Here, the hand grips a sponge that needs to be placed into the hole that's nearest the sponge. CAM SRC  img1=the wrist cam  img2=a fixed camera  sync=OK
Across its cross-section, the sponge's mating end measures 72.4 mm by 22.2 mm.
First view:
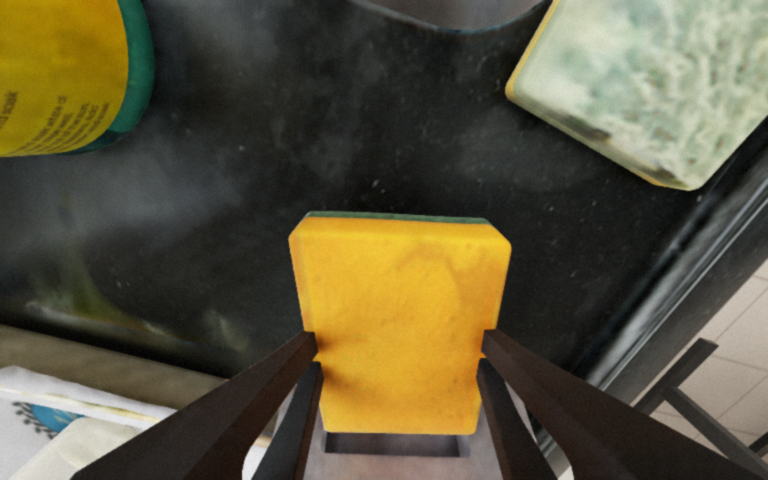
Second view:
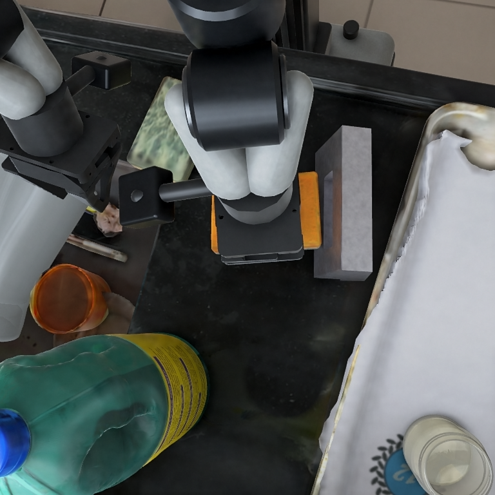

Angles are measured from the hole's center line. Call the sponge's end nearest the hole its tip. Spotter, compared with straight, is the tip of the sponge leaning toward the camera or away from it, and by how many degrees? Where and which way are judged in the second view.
Toward the camera, 14°
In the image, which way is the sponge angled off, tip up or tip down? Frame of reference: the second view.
Tip up
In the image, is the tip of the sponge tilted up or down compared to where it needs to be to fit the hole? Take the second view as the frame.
up
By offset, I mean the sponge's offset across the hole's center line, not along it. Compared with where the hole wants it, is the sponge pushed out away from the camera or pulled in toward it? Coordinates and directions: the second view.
Pushed out
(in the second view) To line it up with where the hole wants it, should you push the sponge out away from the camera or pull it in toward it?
Pull in
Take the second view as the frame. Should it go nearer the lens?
Yes
